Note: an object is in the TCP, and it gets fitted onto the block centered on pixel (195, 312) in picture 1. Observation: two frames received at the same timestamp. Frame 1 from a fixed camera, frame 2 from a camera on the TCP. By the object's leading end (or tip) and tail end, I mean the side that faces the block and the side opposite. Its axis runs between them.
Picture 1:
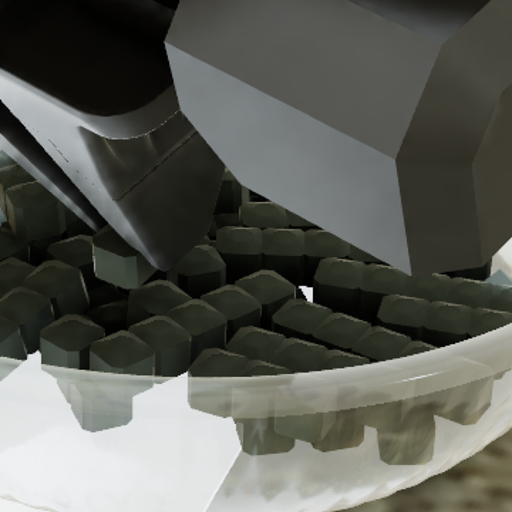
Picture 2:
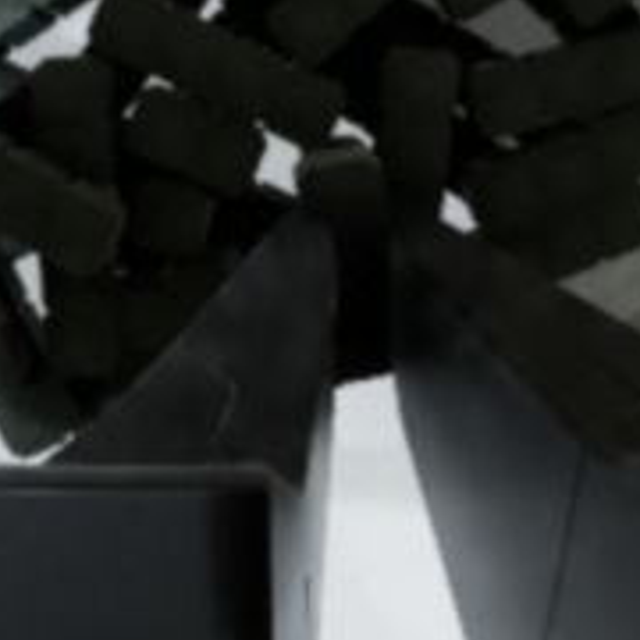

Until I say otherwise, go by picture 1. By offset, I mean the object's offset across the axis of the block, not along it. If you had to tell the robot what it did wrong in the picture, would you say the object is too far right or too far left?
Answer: I'd say it's too far left.

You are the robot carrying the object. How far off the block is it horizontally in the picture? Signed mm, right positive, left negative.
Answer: -6.9 mm

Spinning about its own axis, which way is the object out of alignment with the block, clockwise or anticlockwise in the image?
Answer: It's out anticlockwise.

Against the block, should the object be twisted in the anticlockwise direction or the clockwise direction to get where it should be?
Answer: clockwise

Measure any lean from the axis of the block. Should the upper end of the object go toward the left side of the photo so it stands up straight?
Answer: No

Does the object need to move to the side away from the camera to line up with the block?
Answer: No

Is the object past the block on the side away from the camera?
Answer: Yes

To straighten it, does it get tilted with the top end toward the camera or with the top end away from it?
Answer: Top away

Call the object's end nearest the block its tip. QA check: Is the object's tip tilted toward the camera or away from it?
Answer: The tip is tilted 5° away from the camera.

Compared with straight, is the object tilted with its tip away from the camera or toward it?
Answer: It's tilted with its tip away from the camera.
